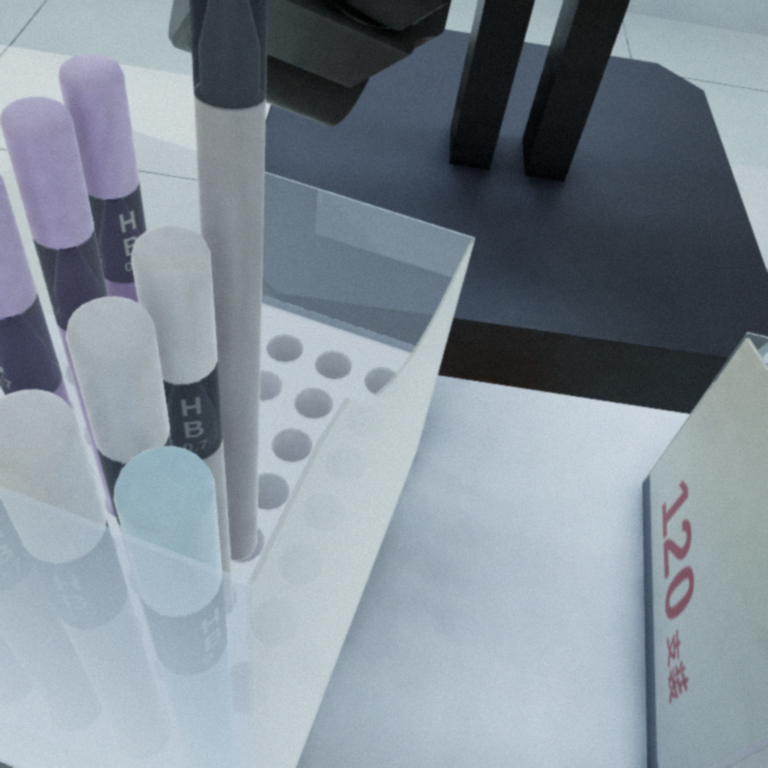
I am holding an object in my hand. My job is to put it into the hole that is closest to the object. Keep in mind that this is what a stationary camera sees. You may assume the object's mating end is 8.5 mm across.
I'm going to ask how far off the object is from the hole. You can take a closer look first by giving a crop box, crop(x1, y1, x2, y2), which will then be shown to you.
crop(150, 440, 340, 630)
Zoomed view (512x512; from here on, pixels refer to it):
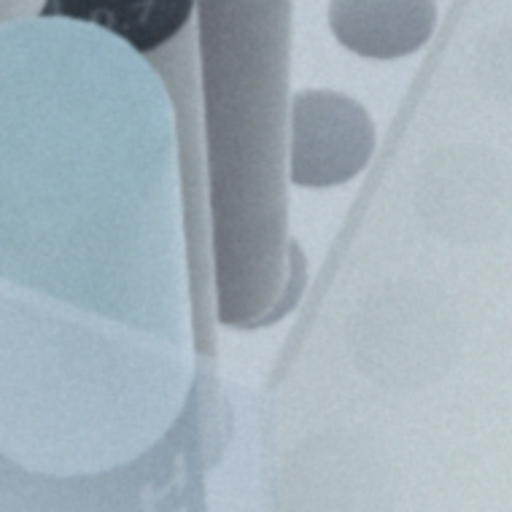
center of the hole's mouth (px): x=247, y=273
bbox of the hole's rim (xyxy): [186, 219, 308, 330]
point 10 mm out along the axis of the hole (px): x=245, y=211
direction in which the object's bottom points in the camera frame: [-0.12, 0.71, 0.70]
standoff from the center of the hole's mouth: 3.3 mm
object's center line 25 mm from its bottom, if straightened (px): x=224, y=114
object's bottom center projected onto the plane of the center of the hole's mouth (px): x=233, y=304
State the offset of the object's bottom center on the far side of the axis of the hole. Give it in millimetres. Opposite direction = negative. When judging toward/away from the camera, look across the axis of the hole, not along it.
-2.6
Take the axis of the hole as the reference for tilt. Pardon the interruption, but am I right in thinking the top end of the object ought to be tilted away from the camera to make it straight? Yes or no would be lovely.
No
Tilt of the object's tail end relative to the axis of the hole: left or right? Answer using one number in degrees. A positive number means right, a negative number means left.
+1.0
